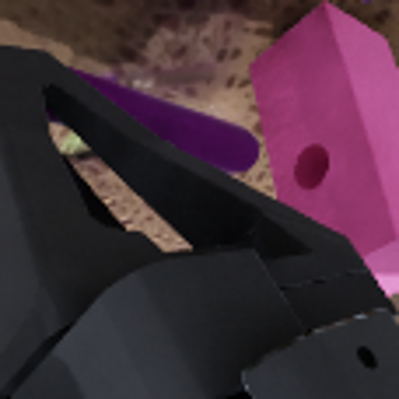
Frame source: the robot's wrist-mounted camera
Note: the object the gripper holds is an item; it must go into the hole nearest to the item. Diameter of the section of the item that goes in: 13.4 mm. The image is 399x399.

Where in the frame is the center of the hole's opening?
(311, 166)
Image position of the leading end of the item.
(245, 153)
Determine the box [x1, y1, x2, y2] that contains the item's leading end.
[231, 132, 261, 174]
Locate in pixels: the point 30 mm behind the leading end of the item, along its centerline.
(158, 125)
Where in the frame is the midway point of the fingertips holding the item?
(1, 78)
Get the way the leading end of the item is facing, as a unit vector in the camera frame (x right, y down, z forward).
[0.76, 0.22, 0.61]
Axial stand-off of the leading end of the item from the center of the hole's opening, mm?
31.0 mm
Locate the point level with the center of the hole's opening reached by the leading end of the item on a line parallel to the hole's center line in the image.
(320, 180)
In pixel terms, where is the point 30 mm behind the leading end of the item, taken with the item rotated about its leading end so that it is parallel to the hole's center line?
(157, 121)
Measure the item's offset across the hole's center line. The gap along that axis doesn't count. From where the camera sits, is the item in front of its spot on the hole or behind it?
in front
